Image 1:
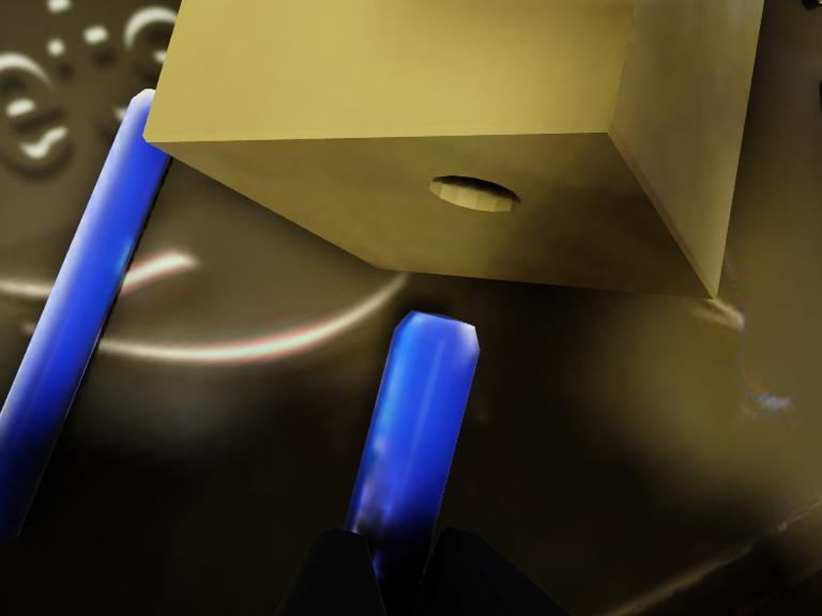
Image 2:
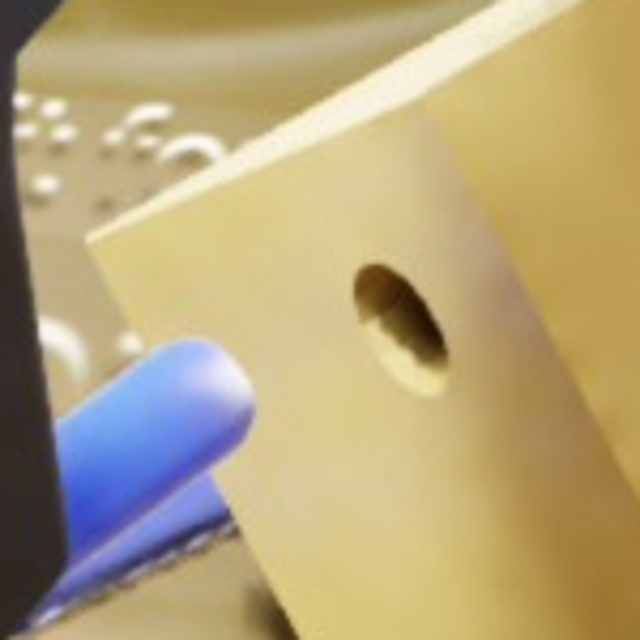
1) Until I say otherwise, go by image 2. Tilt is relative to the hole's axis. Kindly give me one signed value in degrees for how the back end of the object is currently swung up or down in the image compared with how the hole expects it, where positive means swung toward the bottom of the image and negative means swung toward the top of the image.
+6°
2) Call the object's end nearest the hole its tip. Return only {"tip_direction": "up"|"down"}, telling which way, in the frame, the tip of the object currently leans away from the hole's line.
{"tip_direction": "up"}
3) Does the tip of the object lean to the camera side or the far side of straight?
It leans to the camera side, by 7°.
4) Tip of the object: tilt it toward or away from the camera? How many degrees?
Away, 7°
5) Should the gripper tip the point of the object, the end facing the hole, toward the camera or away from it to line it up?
Away from it
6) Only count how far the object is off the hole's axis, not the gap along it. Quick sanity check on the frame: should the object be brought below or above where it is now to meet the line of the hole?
Below
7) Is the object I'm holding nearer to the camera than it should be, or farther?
It's nearer than it should be.
